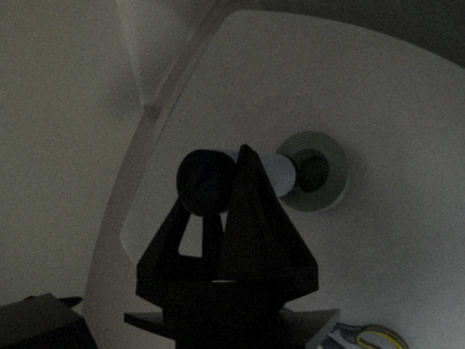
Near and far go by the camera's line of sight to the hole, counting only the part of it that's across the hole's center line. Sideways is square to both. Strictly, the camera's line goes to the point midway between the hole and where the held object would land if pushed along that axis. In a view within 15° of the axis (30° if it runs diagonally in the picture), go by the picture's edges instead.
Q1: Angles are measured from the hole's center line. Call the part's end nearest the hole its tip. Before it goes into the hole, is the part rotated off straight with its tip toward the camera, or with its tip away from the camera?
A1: It's rotated with its tip away from the camera.
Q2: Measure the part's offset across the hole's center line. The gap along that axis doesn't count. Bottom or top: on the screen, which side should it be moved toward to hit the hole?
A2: top
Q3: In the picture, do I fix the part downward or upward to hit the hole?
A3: Fix it upward in the picture.
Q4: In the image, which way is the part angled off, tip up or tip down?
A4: Tip up
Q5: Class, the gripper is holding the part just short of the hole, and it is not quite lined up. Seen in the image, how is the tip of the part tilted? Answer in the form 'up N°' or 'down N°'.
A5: up 8.9°
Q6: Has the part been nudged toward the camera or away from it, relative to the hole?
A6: Away from it
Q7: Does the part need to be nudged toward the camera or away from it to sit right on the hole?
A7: Toward it
